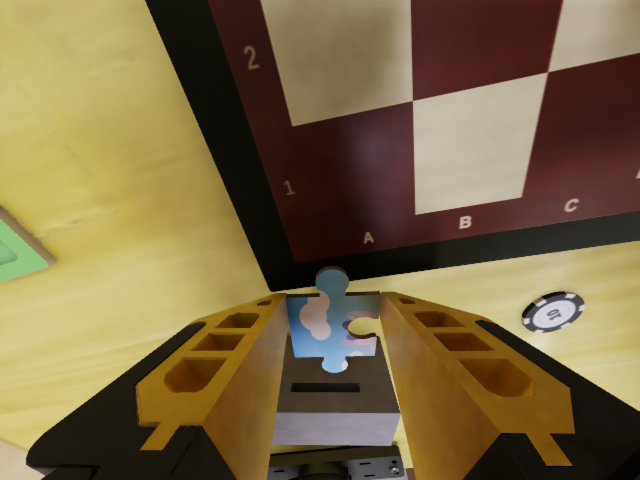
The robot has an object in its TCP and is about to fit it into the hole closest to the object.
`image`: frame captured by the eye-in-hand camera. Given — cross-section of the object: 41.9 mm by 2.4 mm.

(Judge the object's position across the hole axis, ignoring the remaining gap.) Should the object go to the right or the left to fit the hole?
It should go to the left.
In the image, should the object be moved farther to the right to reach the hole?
No
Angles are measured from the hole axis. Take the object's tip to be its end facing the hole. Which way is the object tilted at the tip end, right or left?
Right
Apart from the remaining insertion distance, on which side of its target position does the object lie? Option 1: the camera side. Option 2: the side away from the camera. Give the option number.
1
